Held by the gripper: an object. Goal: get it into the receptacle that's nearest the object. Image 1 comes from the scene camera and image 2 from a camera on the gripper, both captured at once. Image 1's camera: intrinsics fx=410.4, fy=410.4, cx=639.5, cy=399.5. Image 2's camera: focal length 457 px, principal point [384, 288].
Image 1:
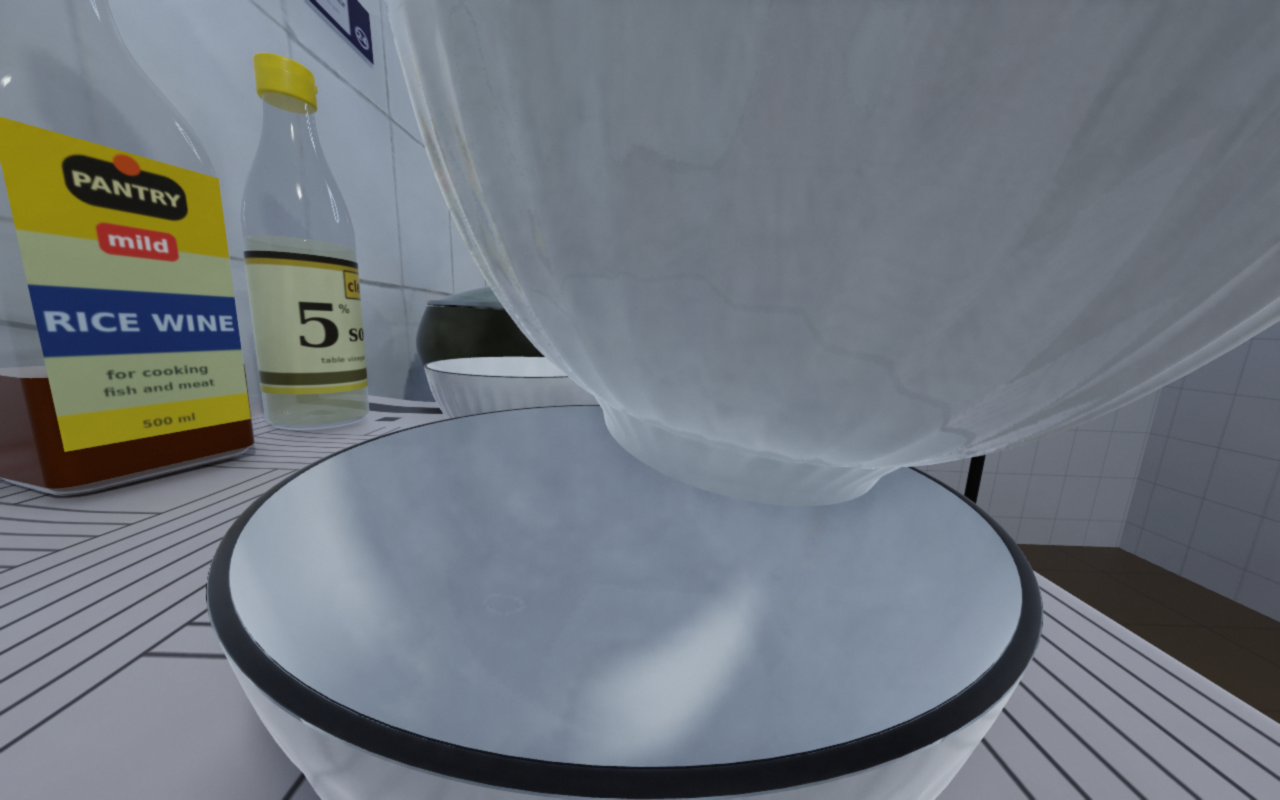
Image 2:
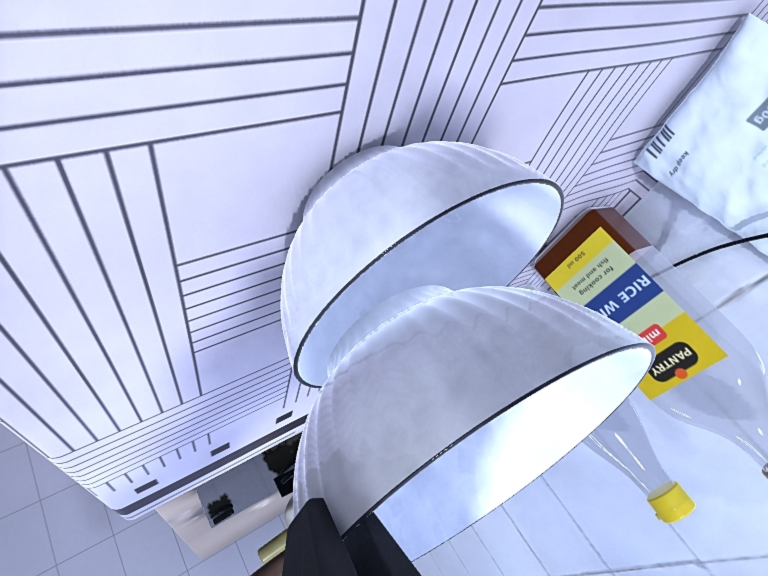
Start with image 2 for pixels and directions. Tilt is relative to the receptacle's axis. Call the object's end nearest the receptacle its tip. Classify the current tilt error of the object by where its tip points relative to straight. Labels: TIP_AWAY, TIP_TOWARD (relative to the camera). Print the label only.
TIP_AWAY
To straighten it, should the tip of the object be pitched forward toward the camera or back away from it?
The tip should be pitched forward toward the camera.
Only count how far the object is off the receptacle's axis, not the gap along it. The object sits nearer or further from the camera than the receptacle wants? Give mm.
Nearer, 6 mm.
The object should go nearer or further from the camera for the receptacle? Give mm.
Further, 6 mm.
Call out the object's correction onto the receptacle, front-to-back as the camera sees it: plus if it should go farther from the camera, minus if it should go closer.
+6 mm
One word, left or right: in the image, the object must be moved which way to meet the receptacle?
right
